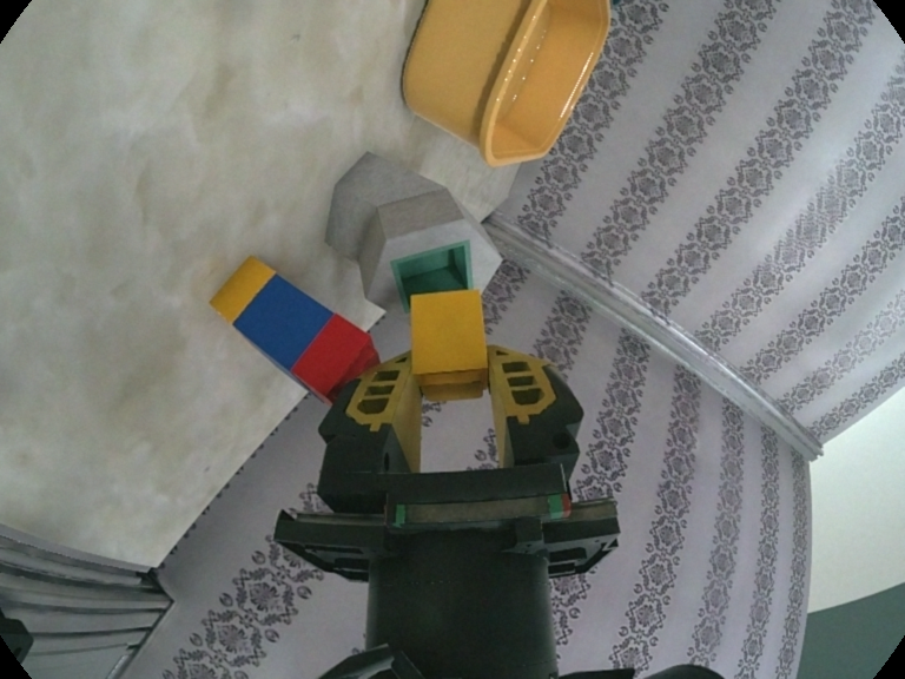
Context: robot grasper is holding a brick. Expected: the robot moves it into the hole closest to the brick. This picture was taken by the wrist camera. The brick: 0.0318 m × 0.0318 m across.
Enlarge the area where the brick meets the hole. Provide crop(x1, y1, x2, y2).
crop(300, 190, 520, 410)
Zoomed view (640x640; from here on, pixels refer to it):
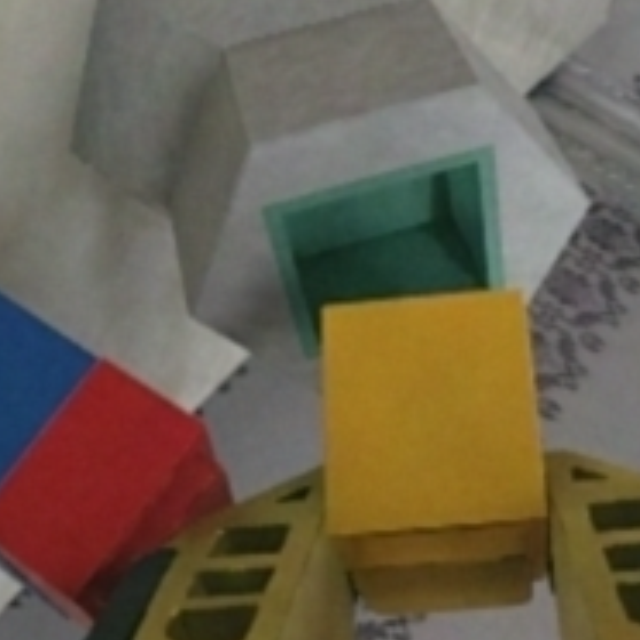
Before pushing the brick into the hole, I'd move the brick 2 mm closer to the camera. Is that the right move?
Not yet. That move goes the wrong way. Tilt the brick's tail end 15° right and 9° closer to the camera, pivoting on its leading end. Move the brick 2 mm farther from the camera. Then push it straight in.
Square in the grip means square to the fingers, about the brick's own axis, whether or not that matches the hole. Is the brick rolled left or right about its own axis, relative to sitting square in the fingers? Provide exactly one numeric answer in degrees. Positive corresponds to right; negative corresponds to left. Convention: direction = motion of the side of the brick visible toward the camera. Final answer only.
0
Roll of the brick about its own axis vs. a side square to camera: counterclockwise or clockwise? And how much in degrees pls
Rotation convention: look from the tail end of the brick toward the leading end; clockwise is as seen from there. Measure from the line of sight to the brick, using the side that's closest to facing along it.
Counterclockwise, 3°
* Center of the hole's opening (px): (393, 258)
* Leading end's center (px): (431, 345)
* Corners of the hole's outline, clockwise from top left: (280, 215), (478, 160), (491, 296), (318, 346)
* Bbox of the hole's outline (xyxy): [280, 160, 491, 346]
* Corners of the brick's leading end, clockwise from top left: (321, 306), (523, 287), (525, 380), (352, 395)
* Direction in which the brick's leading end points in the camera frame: [-0.06, -0.91, 0.42]
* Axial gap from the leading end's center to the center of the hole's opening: 24 mm
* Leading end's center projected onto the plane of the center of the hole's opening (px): (393, 251)
